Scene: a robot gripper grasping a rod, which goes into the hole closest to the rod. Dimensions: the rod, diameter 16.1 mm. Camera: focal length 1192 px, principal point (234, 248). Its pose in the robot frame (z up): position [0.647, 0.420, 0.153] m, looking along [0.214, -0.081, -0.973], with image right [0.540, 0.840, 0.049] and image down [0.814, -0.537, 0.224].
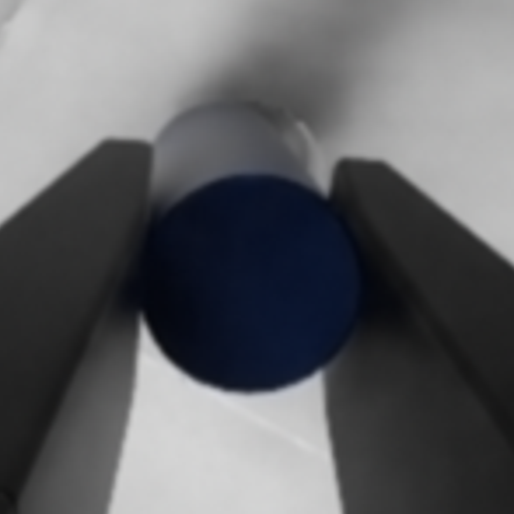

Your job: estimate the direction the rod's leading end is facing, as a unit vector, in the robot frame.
[-0.01, -0.01, -1.00]
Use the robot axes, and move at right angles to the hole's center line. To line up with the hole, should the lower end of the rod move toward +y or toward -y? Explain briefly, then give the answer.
Move to the right ≈ 3.5 mm, along [0.54, 0.84, 0.00]
Move toward the bottom of the picture ≈ 0.8 mm, along [0.84, -0.54, 0.00]
y: 3.5 × 0.84 + 0.8 × -0.54 = 2.5 mm
Answer: +y
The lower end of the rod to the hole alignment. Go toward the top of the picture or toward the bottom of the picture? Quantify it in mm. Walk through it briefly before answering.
Leading end at (218, 174), hole at (248, 178)
Gap along the axis ≈ 2.7 mm
Pushed straight in, it lands at (217, 170)
Its miss has a component of 7.4 px toward the top of the picture
Scale that way ≈ 8.77 px/mm
Offset = 7.4 / 8.77 = 0.8 mm
Answer: down, 0.8 mm
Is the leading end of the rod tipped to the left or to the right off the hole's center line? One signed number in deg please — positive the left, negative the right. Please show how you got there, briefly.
Leading end at (218, 174)
30 mm back along its center line: (235, 231)
If it were straight, that would be at (230, 232)
The difference has a component of 5.1 px to the right
At about 11.64 px/mm, that's 5.1 / 11.64 = 0.4 mm
Its back end leans asin(0.4 / 30) = 1° that way, so its leading end points to the left
Answer: +1
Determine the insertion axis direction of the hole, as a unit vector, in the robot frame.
[0.00, 0.00, -1.00]
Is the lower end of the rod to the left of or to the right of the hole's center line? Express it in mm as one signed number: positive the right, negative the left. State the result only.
-3.5
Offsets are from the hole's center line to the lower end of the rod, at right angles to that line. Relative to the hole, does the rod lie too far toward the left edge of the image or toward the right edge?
It lies too far toward the left edge.
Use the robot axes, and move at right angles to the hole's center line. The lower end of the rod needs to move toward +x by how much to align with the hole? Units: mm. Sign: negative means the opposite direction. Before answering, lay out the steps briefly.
Move to the right ≈ 3.5 mm, along [0.54, 0.84, 0.00]
Move toward the bottom of the picture ≈ 0.8 mm, along [0.84, -0.54, 0.00]
x: 3.5 × 0.54 + 0.8 × 0.84 = 2.6 mm
Answer: +2.6
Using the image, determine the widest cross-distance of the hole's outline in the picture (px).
149 px
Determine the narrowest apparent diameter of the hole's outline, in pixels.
146 px
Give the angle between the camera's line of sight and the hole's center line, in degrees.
10°
